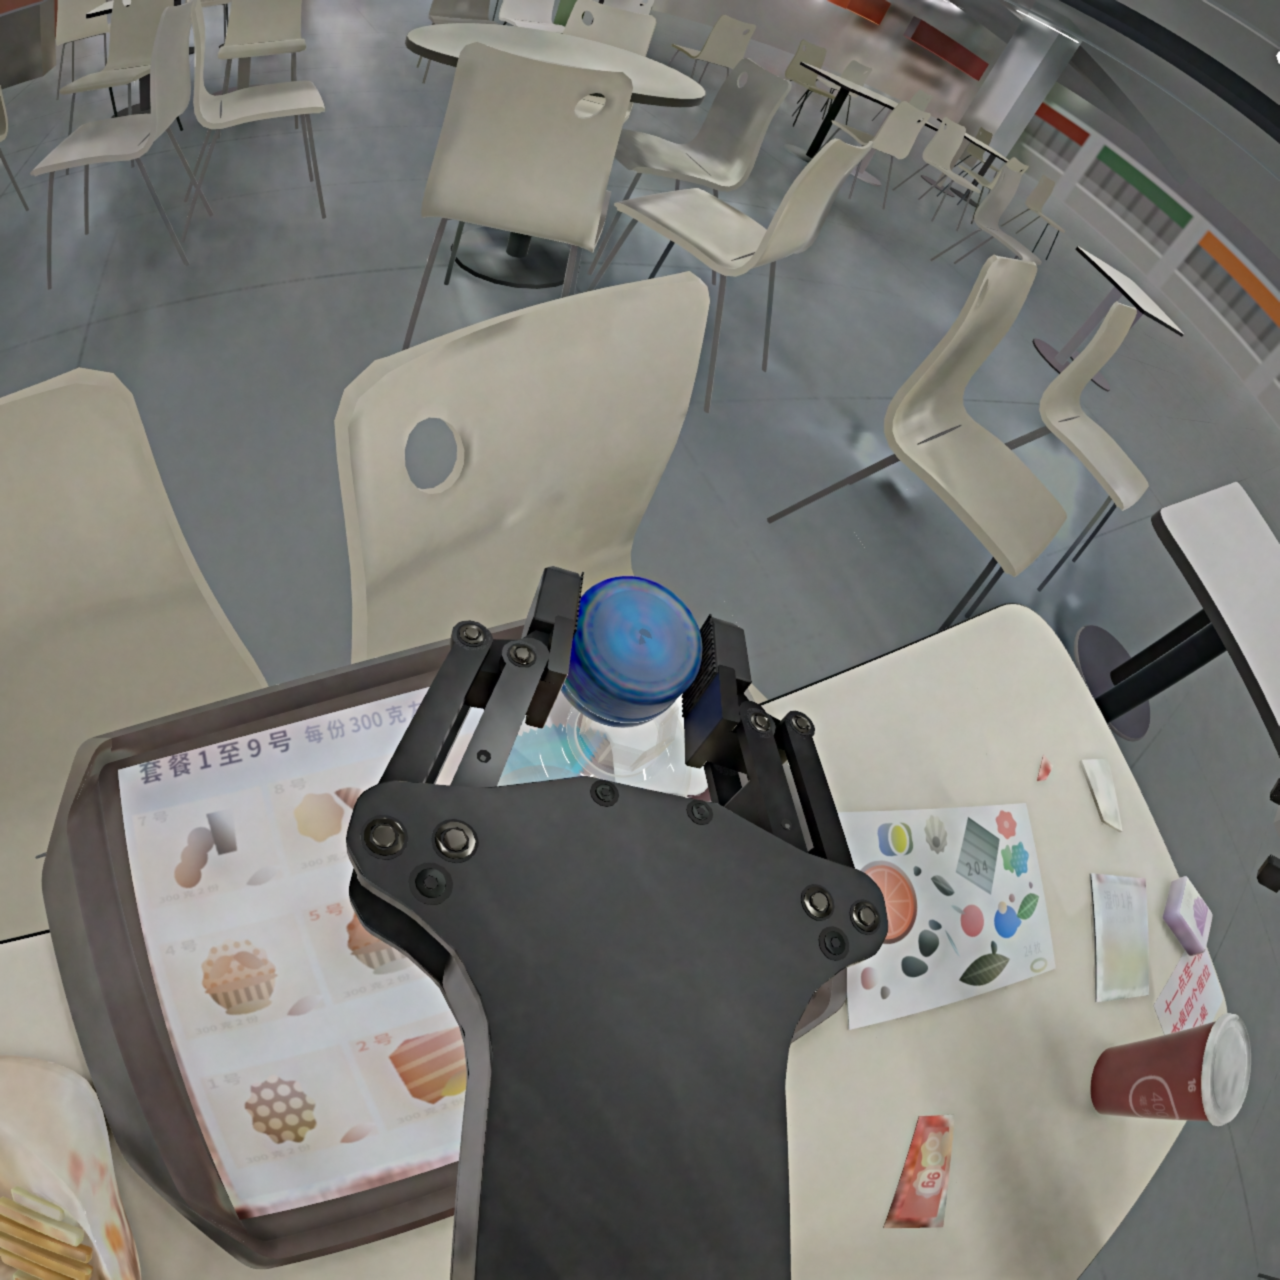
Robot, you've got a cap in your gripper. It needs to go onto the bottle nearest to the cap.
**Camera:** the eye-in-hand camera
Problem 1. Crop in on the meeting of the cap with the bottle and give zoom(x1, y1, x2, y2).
zoom(490, 500, 810, 820)
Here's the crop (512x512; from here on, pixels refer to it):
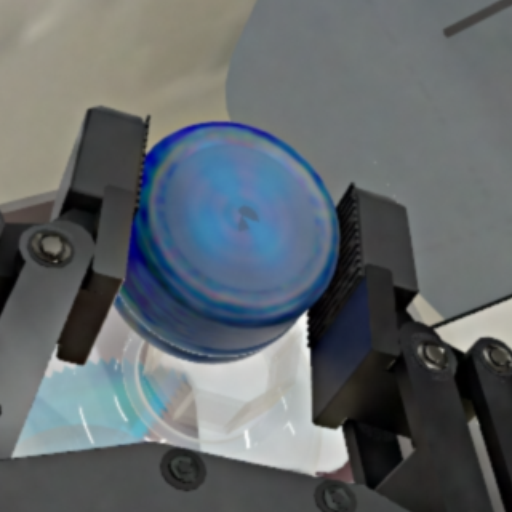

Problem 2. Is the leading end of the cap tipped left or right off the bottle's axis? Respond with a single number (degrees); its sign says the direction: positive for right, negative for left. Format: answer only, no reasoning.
-3

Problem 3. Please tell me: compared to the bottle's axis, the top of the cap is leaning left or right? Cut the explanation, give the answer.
Right

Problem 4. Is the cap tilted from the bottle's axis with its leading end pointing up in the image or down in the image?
Up

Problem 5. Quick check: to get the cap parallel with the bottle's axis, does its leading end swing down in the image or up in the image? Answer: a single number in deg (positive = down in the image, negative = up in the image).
3

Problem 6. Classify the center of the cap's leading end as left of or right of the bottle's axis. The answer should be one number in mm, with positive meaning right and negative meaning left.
-13.0

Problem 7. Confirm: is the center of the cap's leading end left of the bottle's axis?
Yes
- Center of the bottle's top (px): (233, 338)
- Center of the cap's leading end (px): (200, 264)
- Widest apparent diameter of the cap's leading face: 211 px
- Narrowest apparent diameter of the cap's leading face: 182 px
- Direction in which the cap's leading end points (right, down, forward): [-0.36, 0.42, 0.84]
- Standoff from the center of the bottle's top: 25.3 mm
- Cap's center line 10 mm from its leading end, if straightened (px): (220, 232)
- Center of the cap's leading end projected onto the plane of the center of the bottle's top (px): (160, 331)
